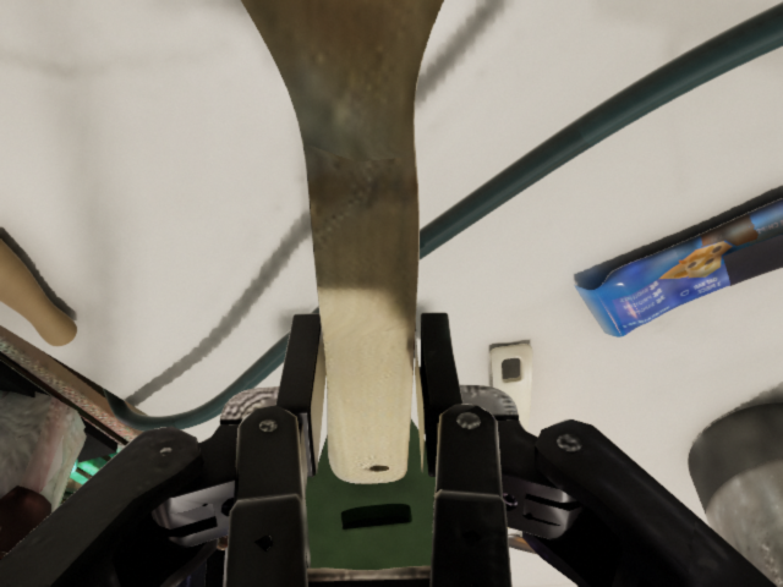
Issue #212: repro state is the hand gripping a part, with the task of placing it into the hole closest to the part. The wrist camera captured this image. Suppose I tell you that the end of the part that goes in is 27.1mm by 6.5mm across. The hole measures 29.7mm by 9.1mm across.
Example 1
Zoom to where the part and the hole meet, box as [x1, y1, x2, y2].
[170, 287, 470, 587]
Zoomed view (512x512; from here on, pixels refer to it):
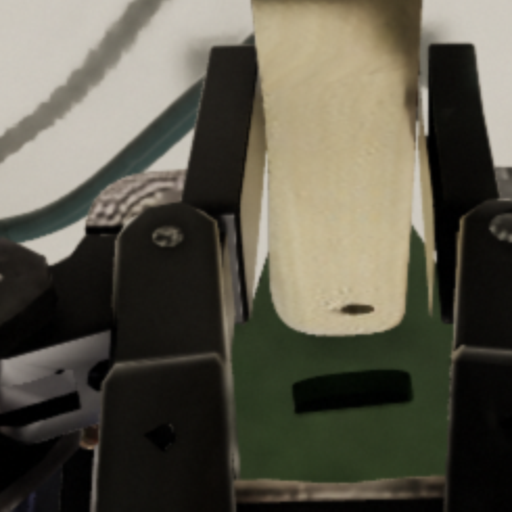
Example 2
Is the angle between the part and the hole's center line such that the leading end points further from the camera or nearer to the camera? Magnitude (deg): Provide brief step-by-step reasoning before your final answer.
If it were straight, the part would be seen about 25° from end-on
It's seen about 18° from end-on
Its tail end leans 25 - 18 = 7° nearer to the camera, so its leading end points further from the camera
So: further, 7 deg
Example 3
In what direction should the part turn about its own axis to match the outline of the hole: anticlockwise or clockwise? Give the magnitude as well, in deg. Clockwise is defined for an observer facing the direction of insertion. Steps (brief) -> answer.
Across its leading end, its midline runs from x=310, y=324 to x=374, y=323
Matched to the hole, that would run from x=310, y=327 to x=374, y=320
So it's rolled about 5° clockwise
So: anticlockwise, 5 deg
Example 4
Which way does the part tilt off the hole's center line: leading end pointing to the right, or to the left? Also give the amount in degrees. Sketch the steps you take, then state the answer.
Leading end at x=342, y=323
50 mm back along its center line: x=337, y=238
If it were straight, that would be at x=339, y=209
The difference has a component of 2.5 px to the left
At about 5.22 px/mm, that's 2.5 / 5.22 = 0.5 mm
Its tail end leans asin(0.5 / 50) = 1° that way, so its leading end points to the right
So: right, 1 deg
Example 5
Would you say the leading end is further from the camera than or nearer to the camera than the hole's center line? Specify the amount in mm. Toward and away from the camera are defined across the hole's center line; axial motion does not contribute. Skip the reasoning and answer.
further, 2.5 mm
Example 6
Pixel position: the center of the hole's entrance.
x=352, y=389
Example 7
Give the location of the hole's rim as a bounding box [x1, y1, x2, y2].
[292, 369, 413, 412]
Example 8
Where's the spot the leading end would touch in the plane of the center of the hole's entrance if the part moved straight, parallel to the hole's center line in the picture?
x=343, y=380
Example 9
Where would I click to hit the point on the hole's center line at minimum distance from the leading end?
x=351, y=333
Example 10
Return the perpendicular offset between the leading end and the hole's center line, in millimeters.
3.2 mm
